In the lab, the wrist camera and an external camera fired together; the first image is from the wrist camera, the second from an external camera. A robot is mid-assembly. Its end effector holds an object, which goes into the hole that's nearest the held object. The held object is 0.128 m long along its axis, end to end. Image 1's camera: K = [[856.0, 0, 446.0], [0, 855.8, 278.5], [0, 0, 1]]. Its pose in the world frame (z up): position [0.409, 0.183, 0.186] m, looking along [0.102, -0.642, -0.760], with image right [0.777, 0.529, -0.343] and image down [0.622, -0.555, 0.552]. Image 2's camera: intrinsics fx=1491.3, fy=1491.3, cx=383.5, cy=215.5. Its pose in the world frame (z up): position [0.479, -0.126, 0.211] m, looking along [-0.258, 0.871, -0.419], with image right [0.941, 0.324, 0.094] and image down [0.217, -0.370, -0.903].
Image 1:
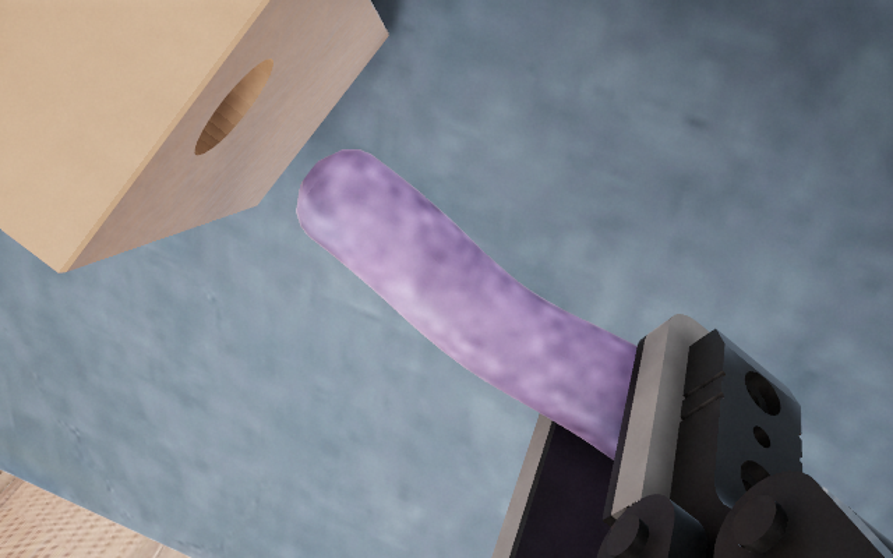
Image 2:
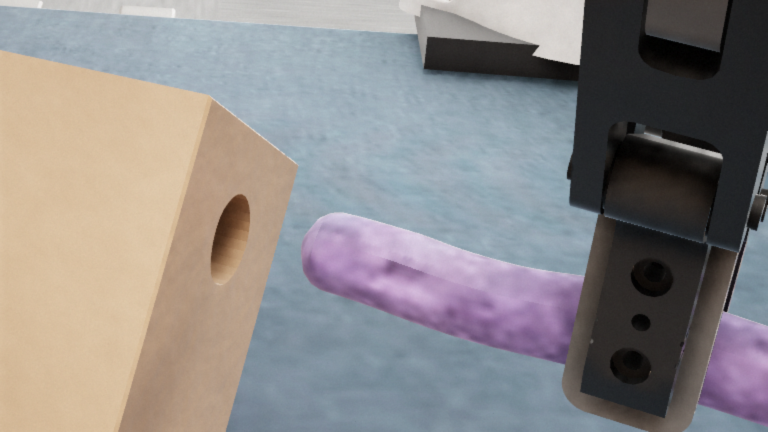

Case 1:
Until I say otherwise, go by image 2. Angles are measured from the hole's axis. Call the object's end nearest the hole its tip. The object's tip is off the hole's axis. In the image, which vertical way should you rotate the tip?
Down
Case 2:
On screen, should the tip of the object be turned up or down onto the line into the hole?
down
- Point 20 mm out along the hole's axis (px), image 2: (332, 264)
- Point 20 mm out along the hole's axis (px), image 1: (345, 196)
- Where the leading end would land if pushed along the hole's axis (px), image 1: (231, 105)
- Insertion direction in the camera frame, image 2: [-0.94, -0.22, 0.26]
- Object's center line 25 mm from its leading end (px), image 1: (444, 280)
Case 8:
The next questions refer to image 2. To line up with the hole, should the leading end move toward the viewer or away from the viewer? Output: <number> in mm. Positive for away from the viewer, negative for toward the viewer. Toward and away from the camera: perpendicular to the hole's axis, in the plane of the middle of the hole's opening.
-0.5
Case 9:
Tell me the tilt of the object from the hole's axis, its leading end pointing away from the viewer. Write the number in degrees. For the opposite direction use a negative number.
2
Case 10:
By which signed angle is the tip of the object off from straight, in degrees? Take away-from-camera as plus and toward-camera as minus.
+2°
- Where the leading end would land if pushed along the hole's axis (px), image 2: (235, 225)
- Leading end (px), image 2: (306, 242)
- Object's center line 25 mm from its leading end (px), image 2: (433, 282)
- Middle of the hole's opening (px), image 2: (230, 240)
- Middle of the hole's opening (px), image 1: (234, 107)
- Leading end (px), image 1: (311, 169)
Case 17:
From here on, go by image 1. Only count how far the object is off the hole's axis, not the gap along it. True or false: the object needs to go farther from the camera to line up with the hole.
True
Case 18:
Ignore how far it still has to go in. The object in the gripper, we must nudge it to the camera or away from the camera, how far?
Away from the camera, 2.9 mm.
